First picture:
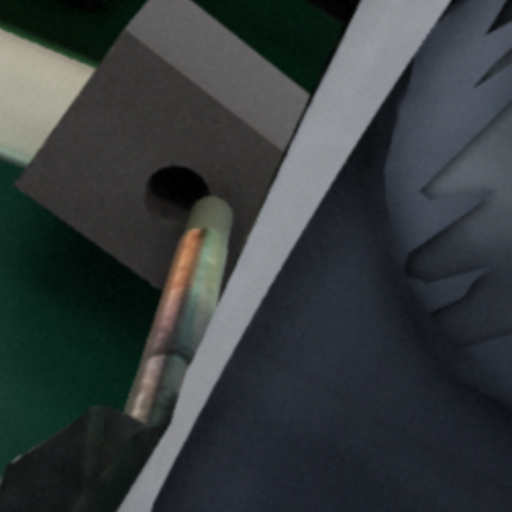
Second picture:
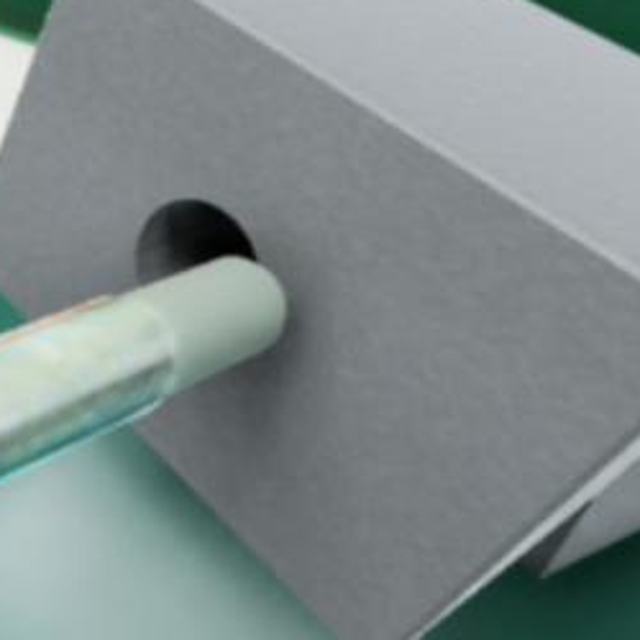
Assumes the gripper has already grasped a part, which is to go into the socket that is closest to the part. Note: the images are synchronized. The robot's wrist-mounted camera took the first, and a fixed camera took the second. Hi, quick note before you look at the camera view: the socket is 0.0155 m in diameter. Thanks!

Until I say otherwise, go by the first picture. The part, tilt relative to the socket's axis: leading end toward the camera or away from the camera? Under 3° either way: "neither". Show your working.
Leading end at [212, 213]
50 mm back along its center line: [180, 332]
If it were straight, that would be at [181, 326]
The difference has a component of 6.3 px away from the camera
At about 4.71 px/mm, that's 6.3 / 4.71 = 1.3 mm
Its back end leans asin(1.3 / 50) = 1° that way, so its leading end points toward the camera
Answer: neither
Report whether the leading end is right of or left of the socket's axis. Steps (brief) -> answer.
Leading end at [212, 213], socket at [176, 197]
Gap along the axis ≈ 3.6 mm
Pushed straight in, it lands at [213, 206]
Its miss has a component of 38.1 px right
Scale that way ≈ 4.33 px/mm
Offset = 38.1 / 4.33 = 8.8 mm
Answer: right
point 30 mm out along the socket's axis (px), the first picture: [155, 255]
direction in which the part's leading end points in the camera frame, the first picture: [0.14, -0.49, 0.86]
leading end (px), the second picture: [246, 301]
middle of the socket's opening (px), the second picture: [194, 270]
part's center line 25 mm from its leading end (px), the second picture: [68, 377]
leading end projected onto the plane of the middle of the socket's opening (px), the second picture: [268, 293]
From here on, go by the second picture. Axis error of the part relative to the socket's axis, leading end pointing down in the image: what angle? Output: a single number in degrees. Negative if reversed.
-1
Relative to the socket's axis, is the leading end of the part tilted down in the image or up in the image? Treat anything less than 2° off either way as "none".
none
